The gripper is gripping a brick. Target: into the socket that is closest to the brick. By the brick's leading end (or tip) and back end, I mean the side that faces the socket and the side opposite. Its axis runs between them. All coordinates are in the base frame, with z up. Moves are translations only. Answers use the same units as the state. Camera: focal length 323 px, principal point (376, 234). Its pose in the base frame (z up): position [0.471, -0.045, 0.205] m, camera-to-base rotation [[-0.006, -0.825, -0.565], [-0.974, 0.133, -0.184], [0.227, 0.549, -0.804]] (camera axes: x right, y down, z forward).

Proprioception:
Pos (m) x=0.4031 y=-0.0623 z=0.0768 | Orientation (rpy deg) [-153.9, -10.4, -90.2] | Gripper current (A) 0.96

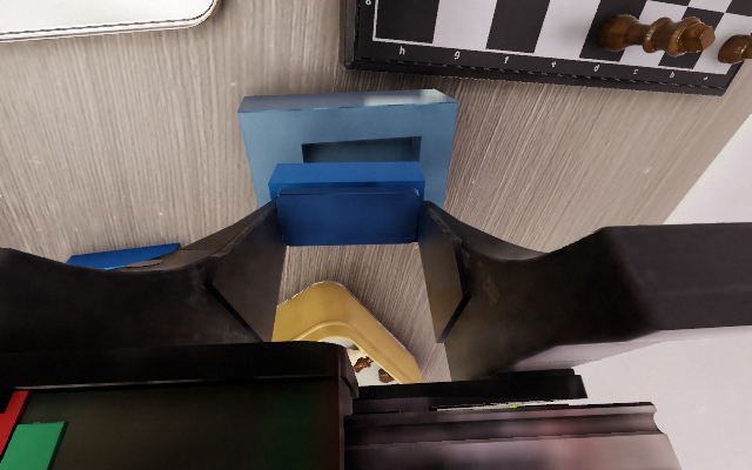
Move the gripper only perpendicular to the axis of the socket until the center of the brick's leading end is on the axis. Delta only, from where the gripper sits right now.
x=-0.0009 y=-0.0128 z=0.0000

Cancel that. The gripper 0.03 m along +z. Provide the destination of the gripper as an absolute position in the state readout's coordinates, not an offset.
x=0.4031 y=-0.0623 z=0.1068
